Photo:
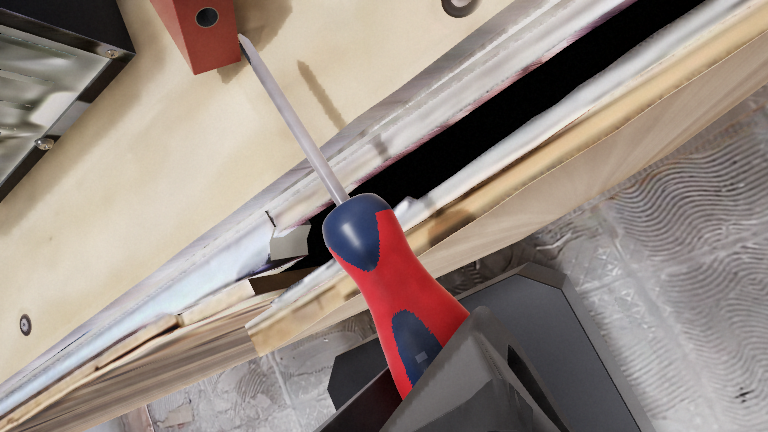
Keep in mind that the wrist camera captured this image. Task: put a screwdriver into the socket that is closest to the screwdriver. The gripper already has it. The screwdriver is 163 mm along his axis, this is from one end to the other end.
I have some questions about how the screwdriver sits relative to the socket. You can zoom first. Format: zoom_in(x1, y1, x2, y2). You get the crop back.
zoom_in(160, 0, 290, 130)
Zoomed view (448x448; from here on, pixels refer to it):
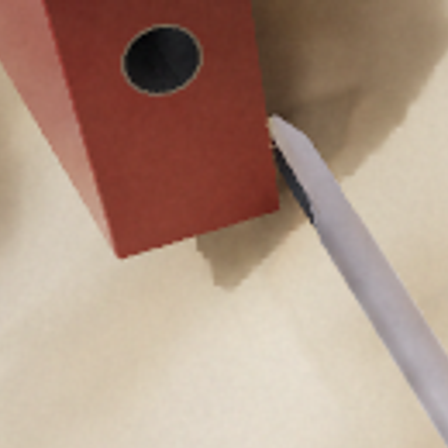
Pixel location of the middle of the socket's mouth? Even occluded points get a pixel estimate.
(162, 60)
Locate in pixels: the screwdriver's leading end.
(271, 118)
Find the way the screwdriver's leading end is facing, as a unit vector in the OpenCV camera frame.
[-0.53, -0.81, 0.25]
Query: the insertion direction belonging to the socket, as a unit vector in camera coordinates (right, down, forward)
[-0.54, -0.80, 0.25]
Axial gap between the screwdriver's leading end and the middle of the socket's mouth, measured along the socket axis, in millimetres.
17 mm
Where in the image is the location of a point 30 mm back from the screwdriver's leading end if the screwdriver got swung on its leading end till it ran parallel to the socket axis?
(418, 343)
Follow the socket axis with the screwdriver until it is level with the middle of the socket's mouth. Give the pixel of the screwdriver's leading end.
(196, 4)
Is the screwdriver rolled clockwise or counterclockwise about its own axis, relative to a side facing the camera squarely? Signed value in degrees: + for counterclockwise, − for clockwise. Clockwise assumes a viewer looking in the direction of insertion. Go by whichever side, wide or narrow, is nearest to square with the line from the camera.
-22
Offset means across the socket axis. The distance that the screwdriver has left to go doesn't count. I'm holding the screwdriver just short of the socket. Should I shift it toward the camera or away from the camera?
I should shift it away from the camera.
